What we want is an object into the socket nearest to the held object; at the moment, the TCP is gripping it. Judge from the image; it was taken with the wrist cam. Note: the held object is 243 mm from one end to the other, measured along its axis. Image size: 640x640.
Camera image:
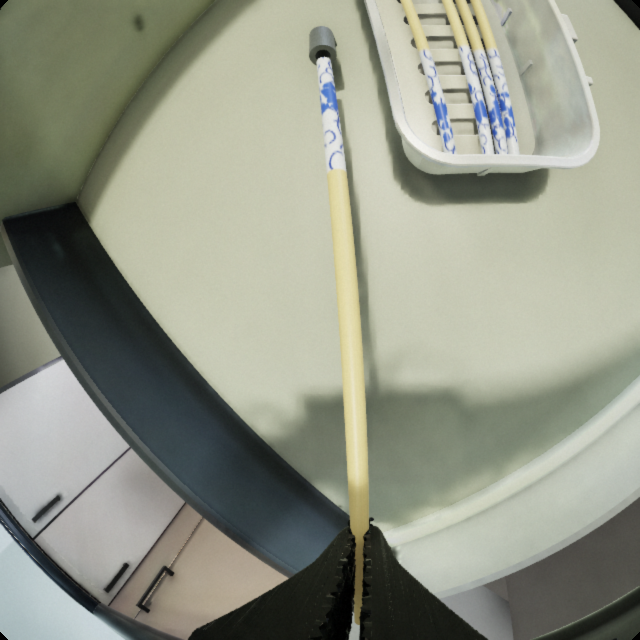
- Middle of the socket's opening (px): x=322, y=55
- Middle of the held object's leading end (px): x=323, y=61
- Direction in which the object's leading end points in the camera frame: [-0.06, -0.99, 0.15]
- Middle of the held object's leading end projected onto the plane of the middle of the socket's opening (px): x=323, y=55
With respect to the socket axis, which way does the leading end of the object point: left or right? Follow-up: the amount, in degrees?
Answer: Left, 1°
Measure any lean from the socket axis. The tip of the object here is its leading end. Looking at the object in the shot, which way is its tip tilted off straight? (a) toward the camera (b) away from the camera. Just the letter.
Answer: a
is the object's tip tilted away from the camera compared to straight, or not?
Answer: no
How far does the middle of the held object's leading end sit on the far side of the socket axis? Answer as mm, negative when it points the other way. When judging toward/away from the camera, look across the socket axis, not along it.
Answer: -0.4
